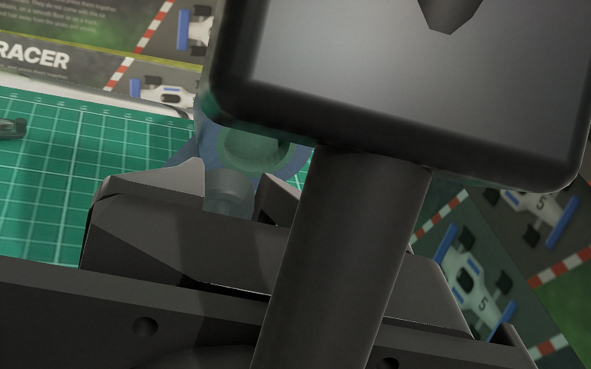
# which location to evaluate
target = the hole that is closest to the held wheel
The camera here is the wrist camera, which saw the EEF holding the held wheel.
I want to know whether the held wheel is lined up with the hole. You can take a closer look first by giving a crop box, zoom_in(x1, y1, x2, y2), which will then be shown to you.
zoom_in(100, 40, 330, 270)
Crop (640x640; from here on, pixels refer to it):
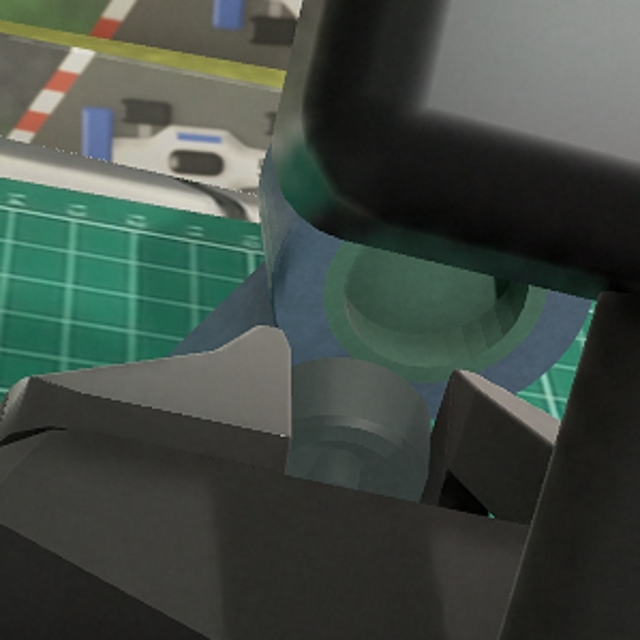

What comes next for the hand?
Tilt the held wheel's rear end 11° to the right and 4° toward the viewer, pivoting on its leading end. Shift the held wheel 14.7 mm to the right. Then slide it straight in.
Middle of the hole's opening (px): (437, 291)
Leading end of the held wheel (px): (342, 419)
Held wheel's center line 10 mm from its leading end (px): (336, 480)
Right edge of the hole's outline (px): (528, 272)
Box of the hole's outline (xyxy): [344, 212, 528, 366]
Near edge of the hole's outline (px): (422, 213)
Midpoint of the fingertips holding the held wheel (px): (353, 398)
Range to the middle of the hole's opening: 22.6 cm
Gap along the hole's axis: 21.1 mm
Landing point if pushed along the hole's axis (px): (324, 317)
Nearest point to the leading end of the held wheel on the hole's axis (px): (463, 390)
